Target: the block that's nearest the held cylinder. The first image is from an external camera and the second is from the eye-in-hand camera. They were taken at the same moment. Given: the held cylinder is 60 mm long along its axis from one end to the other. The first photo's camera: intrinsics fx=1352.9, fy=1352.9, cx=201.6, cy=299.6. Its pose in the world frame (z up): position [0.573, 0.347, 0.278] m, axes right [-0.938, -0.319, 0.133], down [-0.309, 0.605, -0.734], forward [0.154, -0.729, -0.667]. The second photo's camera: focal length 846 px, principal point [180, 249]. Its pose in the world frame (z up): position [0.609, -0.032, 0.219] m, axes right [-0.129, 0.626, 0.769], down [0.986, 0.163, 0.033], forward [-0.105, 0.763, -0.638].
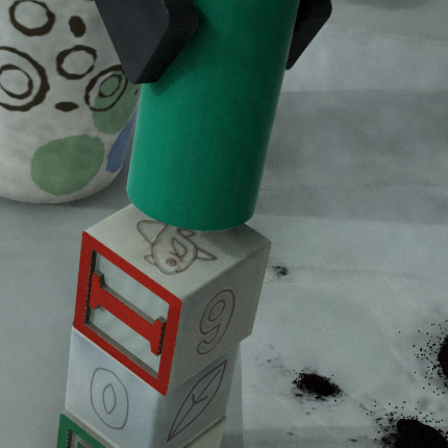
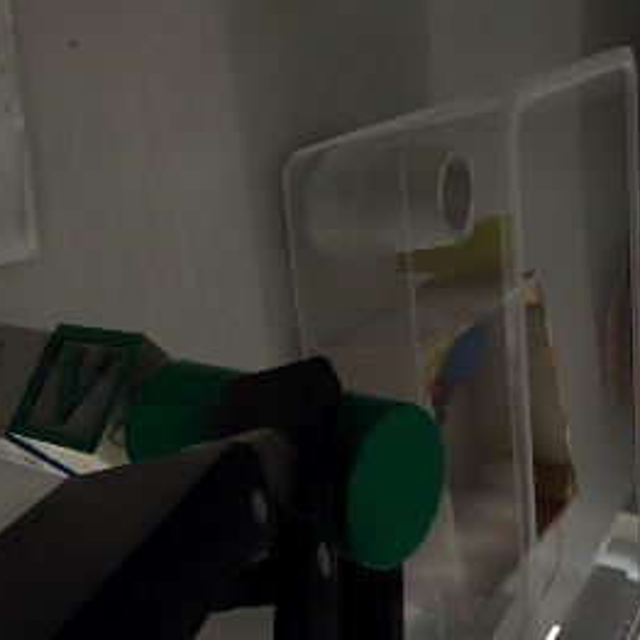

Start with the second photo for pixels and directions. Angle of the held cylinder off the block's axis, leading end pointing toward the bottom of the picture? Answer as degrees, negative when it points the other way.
-3
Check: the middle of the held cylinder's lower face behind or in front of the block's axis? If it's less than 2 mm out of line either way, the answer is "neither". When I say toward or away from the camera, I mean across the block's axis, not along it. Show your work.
The second photo: leading end at [174, 422], block at [157, 419]
The first photo: leading end at [190, 198], block at [178, 235]
Let g be the gap along the axis, d the offset away from the second photo's camera, and s the offset downward in the second photo
s ≈ -0.3 mm
In the second photo it looks 3.9 mm out along the axis: 0.77 g + 0.64 d = 3.9
In the first photo it looks 8.3 mm out along the axis: 0.77 g - 0.59 d + 0.23 s = 8.3
Solving: g = 8.1 mm, d = -3.6 mm
Answer: in front
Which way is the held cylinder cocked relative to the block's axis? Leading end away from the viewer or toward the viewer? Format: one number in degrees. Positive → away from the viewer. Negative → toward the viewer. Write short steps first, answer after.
Leading end at [174, 422]
50 mm back along its center line: [350, 477]
If it were straight, that would be at [377, 465]
The difference has a component of 20.4 px toward the viewer
At about 2.45 px/mm, that's 20.4 / 2.45 = 8.3 mm
Its rear end leans asin(8.3 / 50) = 10° that way, so its leading end points away from the viewer
Answer: 10
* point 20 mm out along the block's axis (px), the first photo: [189, 162]
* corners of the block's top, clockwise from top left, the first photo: [81, 228], [174, 176], [273, 241], [181, 300]
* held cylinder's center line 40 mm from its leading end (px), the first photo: [219, 25]
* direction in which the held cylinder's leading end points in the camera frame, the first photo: [-0.15, 0.84, 0.52]
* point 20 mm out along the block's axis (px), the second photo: [225, 434]
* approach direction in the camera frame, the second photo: [-0.77, -0.03, 0.64]
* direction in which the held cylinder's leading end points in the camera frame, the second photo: [-0.64, -0.04, 0.76]
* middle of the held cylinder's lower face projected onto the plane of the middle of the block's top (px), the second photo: [147, 416]
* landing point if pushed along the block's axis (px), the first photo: [186, 227]
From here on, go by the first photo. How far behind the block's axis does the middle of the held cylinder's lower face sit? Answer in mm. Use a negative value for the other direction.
3.2
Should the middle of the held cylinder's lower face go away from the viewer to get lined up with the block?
no
